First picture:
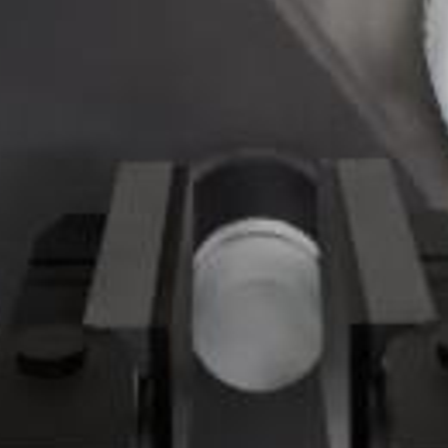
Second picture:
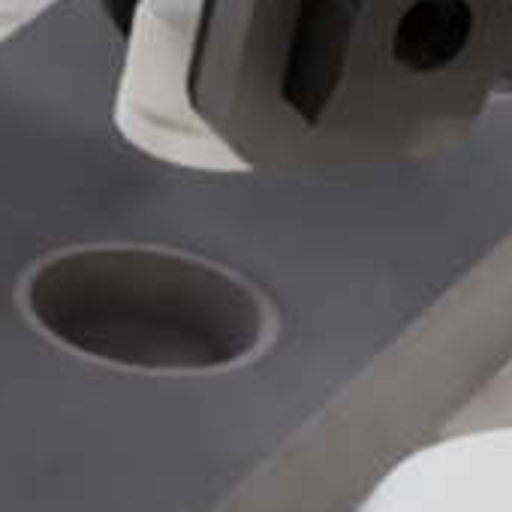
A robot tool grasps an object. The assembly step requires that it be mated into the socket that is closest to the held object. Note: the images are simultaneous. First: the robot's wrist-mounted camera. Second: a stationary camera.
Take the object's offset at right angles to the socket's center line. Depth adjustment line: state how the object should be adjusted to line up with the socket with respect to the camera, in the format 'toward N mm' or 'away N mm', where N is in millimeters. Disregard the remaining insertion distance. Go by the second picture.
toward 1.0 mm
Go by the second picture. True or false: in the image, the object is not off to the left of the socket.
True
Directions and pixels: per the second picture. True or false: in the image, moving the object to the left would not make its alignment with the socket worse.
True
